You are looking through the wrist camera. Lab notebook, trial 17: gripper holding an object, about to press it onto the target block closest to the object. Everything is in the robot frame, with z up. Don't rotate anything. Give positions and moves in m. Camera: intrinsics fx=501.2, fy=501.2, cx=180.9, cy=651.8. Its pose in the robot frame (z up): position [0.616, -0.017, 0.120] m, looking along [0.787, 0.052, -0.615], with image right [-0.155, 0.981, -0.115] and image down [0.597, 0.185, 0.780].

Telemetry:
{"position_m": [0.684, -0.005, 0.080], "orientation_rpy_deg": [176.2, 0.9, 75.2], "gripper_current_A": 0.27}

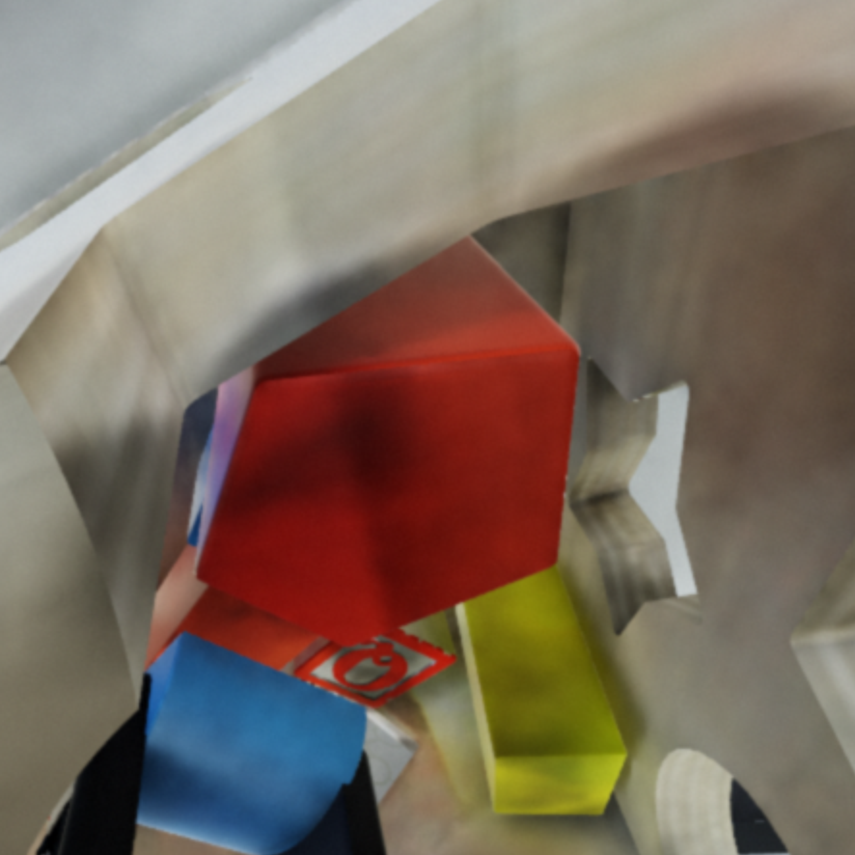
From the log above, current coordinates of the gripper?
[0.684, -0.005, 0.080]
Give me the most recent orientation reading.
[176.2, 0.9, 75.2]
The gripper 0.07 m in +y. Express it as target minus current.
[0.000, 0.070, 0.000]
